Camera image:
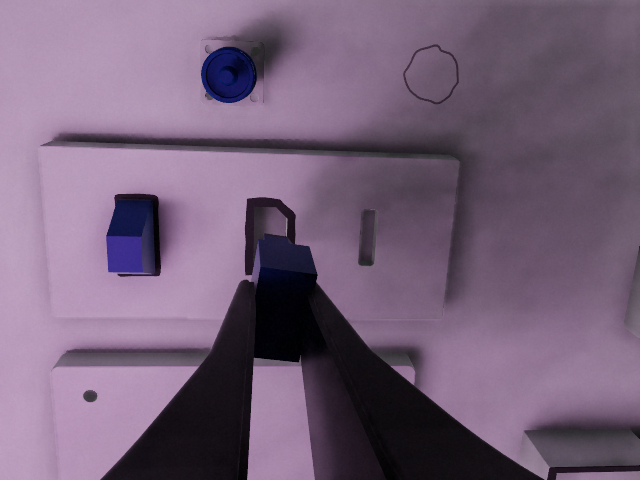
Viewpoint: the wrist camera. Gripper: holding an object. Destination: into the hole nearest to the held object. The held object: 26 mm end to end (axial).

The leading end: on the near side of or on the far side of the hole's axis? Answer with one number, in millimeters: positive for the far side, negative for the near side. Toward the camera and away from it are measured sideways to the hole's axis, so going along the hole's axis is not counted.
0.1
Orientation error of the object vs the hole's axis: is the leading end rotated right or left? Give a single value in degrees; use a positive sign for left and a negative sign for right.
1
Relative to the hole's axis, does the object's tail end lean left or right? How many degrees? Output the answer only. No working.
right, 1°
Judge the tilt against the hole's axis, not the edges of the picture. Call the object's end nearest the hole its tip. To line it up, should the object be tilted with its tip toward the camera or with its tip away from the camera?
Tilt it 4° with its tip away from the camera.
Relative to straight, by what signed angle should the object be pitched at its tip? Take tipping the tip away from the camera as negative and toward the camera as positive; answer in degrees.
-4°
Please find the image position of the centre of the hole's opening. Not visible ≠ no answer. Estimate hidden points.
(270, 237)
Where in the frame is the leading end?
(274, 266)
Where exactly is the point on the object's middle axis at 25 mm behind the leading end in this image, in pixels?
(279, 313)
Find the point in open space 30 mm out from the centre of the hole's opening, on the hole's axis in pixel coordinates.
(272, 273)
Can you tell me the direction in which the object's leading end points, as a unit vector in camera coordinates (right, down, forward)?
[-0.12, -0.35, 0.93]
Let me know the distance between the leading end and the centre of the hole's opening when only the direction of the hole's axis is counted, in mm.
24.7 mm
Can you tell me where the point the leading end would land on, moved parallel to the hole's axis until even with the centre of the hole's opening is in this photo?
(272, 238)
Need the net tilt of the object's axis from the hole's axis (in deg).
4°
